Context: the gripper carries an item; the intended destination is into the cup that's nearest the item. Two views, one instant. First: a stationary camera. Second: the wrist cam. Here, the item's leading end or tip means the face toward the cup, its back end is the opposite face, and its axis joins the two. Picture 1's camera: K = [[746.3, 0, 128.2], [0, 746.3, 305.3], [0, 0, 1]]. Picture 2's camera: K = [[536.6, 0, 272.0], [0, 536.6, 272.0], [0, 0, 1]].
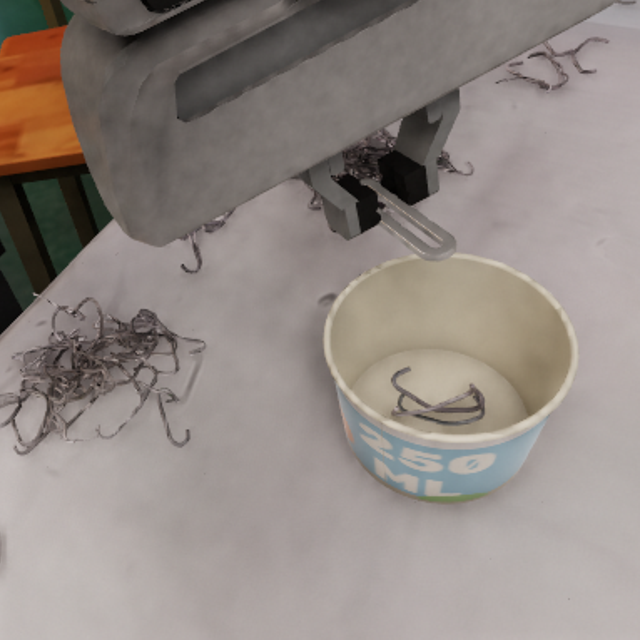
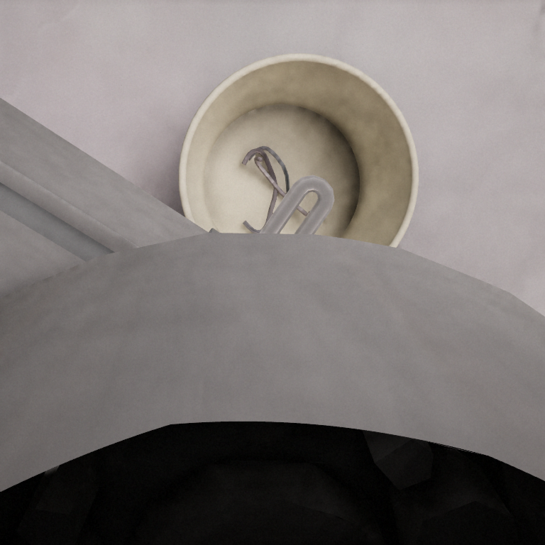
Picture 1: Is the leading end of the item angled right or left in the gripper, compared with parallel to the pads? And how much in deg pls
Unclear from this view: somewhere between 6° left and 36° right. A closer look or another angle would help.
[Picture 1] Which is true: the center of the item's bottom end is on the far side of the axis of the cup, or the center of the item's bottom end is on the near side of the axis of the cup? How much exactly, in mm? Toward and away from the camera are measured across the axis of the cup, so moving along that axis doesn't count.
far side, 23 mm
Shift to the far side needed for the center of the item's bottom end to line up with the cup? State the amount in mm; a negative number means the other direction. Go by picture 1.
-23
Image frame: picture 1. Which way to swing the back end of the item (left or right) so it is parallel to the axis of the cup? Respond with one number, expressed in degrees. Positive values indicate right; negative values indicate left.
+7
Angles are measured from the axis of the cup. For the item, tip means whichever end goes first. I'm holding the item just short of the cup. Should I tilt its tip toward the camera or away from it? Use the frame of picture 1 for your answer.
Away from the camera.
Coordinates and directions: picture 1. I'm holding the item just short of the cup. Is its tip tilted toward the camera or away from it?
Toward the camera.
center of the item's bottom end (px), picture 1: [397, 221]
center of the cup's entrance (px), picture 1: [444, 336]
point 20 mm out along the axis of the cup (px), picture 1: [448, 305]
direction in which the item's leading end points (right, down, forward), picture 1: [0.33, 0.69, 0.65]
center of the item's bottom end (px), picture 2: [268, 257]
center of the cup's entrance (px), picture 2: [301, 179]
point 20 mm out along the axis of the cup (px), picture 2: [309, 176]
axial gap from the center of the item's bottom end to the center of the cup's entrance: 42 mm
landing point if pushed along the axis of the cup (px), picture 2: [259, 247]
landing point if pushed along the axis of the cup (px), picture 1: [394, 289]
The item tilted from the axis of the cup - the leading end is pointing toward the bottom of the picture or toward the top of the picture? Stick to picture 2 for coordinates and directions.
up
